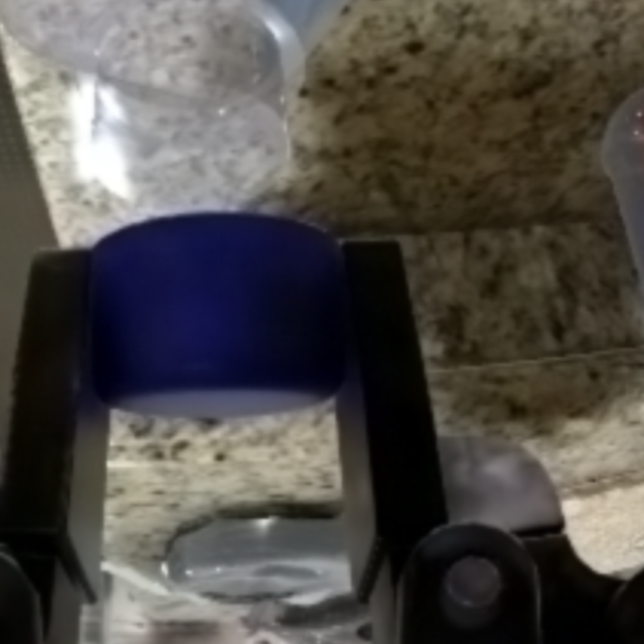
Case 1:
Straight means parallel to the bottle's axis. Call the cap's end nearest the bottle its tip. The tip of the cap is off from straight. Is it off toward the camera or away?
toward
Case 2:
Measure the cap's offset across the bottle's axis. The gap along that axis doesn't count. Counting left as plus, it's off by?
-3 mm
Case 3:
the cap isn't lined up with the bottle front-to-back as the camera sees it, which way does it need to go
forward, toward the camera
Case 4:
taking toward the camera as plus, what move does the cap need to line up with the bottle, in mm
+4 mm
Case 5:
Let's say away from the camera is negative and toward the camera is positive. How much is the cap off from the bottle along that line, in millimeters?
-4 mm
